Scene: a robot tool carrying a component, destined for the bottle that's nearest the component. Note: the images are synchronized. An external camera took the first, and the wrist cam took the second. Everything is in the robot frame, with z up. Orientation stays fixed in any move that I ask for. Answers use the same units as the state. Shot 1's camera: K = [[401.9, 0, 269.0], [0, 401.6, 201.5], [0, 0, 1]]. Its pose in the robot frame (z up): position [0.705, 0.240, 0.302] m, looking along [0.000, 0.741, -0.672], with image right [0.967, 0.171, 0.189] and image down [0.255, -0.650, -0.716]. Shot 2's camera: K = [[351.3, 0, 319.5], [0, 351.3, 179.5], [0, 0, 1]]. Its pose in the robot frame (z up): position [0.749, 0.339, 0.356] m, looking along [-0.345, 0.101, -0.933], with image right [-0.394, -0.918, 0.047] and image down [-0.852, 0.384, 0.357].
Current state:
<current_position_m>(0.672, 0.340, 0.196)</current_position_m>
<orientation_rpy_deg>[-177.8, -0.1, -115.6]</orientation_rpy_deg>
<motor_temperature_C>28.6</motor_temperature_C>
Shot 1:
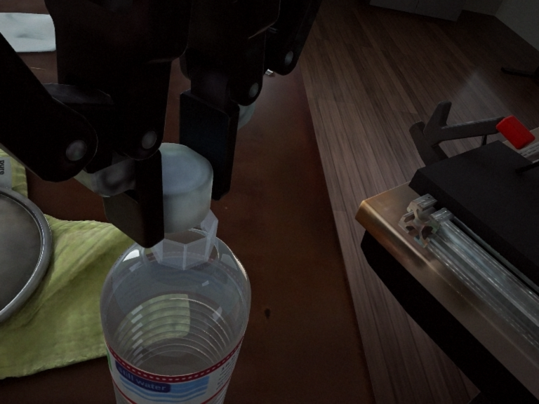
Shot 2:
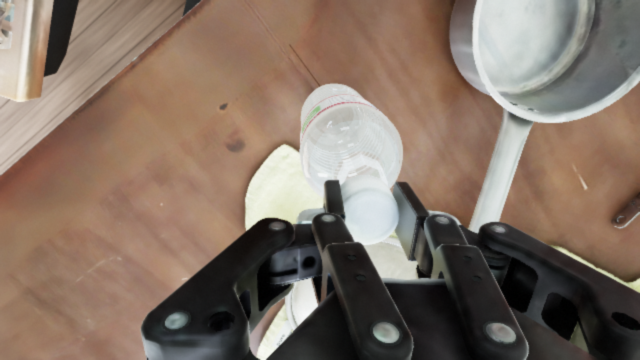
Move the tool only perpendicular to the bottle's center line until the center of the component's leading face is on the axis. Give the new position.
(0.679, 0.336, 0.196)
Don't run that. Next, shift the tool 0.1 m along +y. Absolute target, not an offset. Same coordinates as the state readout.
(0.672, 0.440, 0.196)
